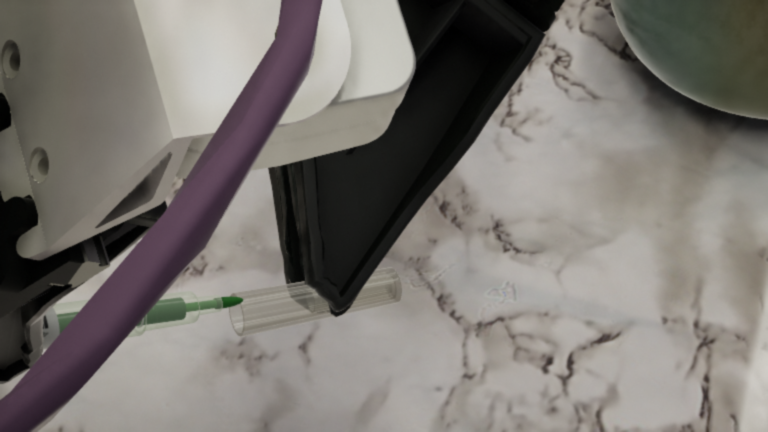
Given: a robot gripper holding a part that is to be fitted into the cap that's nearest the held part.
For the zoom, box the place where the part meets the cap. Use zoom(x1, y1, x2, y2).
zoom(150, 220, 280, 350)
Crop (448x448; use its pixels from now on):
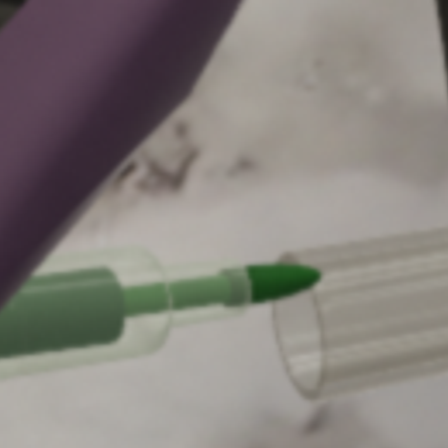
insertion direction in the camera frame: [0.91, -0.17, 0.38]
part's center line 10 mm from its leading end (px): (189, 293)
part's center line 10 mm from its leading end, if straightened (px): (182, 302)
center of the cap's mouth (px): (298, 327)
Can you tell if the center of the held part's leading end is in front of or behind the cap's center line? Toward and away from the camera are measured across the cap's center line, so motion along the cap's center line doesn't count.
in front
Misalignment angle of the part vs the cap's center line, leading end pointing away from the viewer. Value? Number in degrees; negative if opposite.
8
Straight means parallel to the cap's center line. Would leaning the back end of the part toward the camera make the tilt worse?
Yes
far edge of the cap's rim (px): (279, 331)
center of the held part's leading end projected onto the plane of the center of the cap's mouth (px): (324, 274)
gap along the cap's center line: 0.2 mm
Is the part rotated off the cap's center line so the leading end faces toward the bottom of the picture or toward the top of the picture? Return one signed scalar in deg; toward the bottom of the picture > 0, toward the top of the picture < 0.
3
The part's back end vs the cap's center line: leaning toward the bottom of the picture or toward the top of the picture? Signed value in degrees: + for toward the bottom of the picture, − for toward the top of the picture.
-3
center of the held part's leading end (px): (321, 275)
